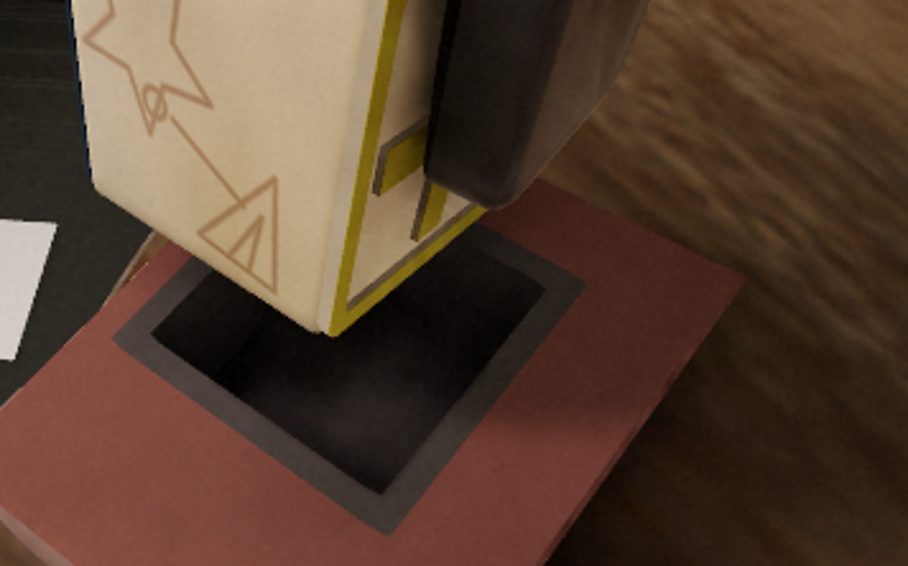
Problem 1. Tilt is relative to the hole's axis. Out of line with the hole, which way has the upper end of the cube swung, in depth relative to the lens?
Away from the lens
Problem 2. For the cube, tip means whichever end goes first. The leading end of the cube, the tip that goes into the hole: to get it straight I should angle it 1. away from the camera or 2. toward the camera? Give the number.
1
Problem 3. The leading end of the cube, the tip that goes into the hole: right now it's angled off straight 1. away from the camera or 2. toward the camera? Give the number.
2
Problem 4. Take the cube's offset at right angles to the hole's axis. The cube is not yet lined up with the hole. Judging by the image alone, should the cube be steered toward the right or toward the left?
Toward the right
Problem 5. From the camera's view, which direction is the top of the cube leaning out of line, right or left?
Right
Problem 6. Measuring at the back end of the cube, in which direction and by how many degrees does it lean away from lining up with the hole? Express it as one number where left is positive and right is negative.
-9°
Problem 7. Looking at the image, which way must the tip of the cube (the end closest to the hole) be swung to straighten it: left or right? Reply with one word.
right
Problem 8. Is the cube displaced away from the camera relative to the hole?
Yes
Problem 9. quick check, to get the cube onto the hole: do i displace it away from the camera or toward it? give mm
toward the camera, 6.8 mm
